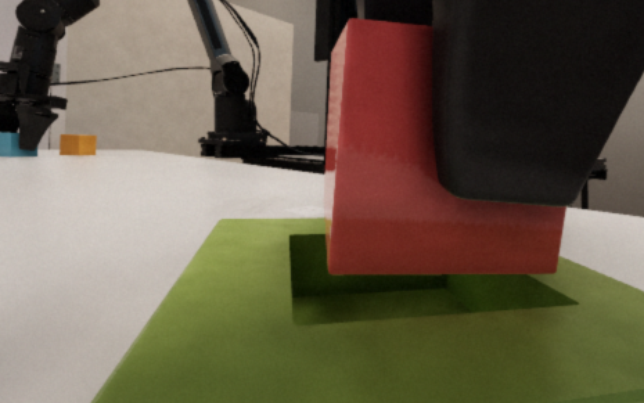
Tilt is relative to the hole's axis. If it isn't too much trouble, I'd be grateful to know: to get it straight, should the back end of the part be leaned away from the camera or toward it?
Away
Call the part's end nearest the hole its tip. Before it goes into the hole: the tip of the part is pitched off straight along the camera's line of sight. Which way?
Away from the lens
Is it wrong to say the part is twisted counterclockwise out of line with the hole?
Yes
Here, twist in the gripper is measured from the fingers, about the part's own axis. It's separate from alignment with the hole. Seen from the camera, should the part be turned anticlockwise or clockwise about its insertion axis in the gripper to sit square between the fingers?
Anticlockwise
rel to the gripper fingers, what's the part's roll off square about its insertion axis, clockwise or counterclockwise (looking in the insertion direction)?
clockwise
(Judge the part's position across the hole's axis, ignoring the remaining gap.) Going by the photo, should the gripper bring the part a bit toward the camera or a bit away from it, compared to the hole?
A bit toward the camera, 6.2 mm.
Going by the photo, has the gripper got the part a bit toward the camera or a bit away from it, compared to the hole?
A bit away from the camera, 6.2 mm.
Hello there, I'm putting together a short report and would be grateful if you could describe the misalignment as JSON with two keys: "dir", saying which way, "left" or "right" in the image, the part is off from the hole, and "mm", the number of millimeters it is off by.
{"dir": "right", "mm": 2.9}
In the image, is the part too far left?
No
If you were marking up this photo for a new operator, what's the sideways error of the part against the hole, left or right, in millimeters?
Right, 2.9 mm
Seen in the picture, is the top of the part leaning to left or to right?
right
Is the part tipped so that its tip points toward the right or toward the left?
Its tip points toward the left.
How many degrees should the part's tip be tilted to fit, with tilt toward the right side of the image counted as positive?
3°
